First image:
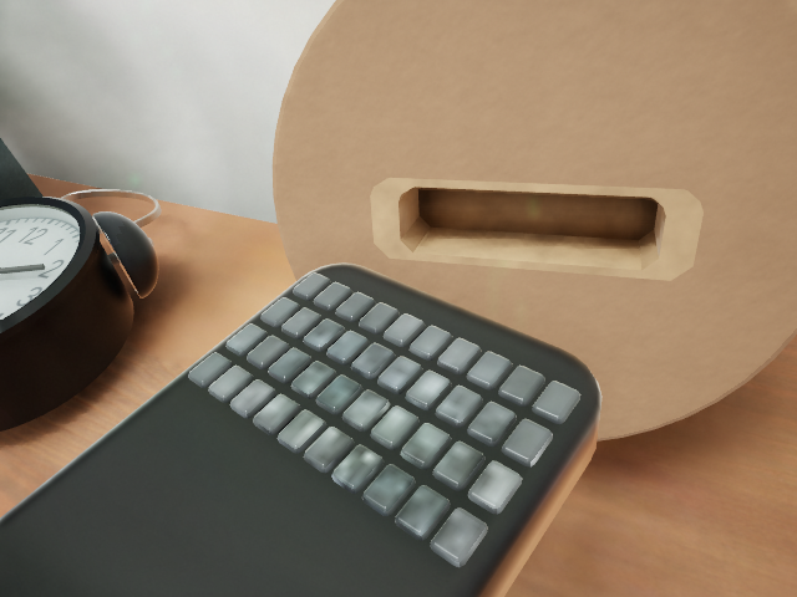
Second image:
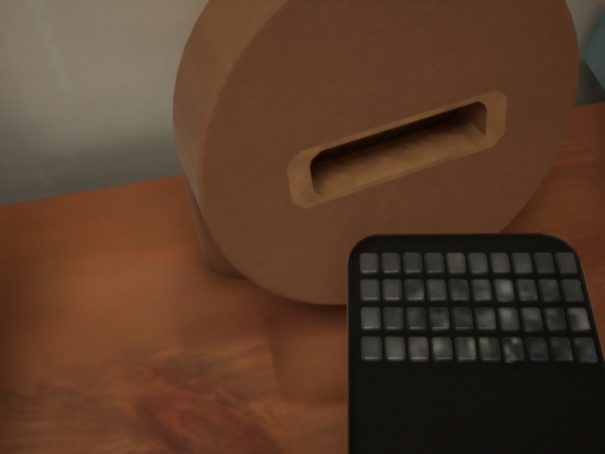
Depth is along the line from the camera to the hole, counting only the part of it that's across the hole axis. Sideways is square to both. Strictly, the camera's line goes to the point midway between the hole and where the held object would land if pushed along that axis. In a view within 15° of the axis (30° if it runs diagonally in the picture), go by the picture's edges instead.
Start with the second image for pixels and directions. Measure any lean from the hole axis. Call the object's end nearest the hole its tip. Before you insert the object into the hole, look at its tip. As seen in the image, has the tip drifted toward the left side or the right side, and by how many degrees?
The right side, 27 degrees

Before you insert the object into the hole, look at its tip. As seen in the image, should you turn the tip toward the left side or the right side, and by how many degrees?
The left side, 27 degrees

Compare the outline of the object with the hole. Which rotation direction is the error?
Clockwise

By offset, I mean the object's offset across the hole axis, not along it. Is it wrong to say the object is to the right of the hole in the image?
Yes
